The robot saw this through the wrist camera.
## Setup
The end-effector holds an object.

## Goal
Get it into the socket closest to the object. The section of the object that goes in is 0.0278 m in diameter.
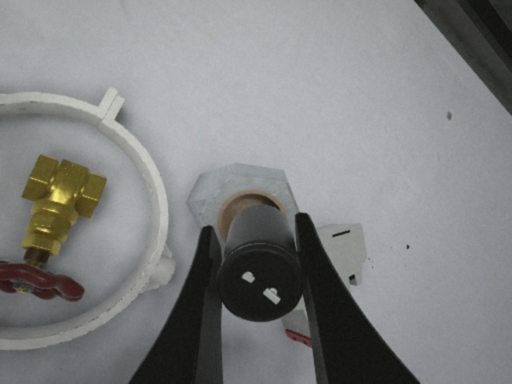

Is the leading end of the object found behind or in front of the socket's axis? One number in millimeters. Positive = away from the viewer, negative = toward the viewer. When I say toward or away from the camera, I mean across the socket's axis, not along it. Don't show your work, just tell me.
-3.2
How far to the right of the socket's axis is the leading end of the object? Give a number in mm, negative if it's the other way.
4.1
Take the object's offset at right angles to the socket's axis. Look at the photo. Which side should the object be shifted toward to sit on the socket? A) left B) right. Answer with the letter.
A
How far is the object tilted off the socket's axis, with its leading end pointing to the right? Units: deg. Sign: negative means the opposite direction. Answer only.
0
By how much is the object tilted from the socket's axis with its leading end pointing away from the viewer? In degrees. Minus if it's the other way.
1
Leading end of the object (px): x=260, y=232
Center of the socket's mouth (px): x=252, y=223
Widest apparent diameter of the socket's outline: 62 px
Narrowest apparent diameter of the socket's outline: 57 px
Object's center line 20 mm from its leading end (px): x=260, y=253
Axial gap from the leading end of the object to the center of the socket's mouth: 18.7 mm
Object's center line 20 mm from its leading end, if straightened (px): x=260, y=253
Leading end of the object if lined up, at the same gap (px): x=251, y=239
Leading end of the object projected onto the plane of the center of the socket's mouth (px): x=260, y=217
